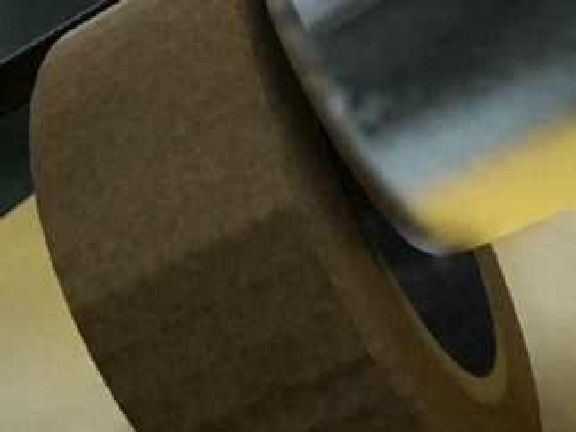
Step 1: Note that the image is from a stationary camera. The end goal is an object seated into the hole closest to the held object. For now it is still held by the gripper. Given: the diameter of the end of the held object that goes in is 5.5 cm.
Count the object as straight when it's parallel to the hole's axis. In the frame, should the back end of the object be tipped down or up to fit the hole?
down
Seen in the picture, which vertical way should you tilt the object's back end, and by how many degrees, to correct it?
Down, 2.2°
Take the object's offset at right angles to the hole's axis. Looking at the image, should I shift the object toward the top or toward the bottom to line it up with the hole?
Shift it toward the bottom of the image.
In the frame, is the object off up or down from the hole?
up
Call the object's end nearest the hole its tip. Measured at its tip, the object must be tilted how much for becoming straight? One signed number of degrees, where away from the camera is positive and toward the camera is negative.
+3.5°
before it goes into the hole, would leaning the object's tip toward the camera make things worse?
yes
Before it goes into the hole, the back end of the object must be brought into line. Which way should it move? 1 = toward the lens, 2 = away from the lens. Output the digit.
1
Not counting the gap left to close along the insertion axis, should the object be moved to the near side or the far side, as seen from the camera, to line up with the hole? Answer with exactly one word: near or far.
far
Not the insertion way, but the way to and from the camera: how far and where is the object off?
17 mm too close to the camera
